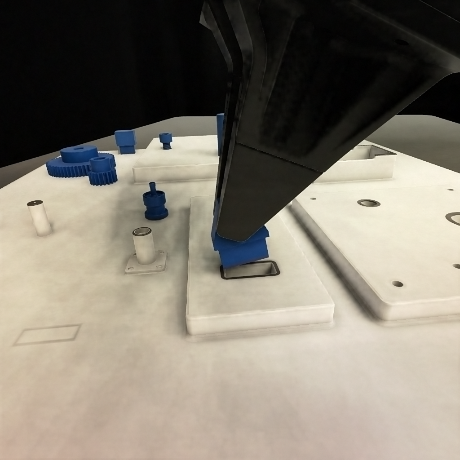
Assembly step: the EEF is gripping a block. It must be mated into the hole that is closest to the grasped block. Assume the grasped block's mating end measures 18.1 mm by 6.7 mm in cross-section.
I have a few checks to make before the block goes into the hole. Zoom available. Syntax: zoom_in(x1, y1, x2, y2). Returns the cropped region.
zoom_in(180, 210, 290, 320)
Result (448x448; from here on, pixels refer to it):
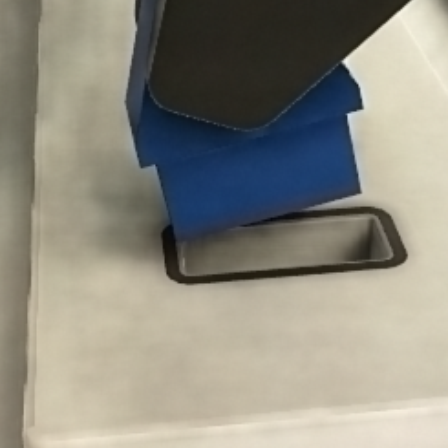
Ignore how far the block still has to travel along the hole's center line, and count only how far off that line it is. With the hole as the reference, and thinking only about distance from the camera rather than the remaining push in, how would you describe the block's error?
Further from the camera than the target
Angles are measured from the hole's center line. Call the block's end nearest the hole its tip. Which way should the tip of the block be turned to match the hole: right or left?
Left
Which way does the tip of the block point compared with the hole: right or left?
Right
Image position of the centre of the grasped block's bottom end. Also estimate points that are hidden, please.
(262, 201)
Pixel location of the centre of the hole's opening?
(282, 243)
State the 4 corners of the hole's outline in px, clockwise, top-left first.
(178, 230), (372, 215), (389, 257), (185, 273)
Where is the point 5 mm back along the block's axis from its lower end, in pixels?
(252, 156)
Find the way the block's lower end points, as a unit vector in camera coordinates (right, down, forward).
[0.21, 0.88, 0.42]
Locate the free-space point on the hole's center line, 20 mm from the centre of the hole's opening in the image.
(281, 56)
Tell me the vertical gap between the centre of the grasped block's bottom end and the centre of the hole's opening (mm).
4.5 mm
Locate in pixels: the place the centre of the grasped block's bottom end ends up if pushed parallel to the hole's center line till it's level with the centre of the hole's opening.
(263, 240)
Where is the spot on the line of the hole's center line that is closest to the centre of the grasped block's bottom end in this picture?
(282, 204)
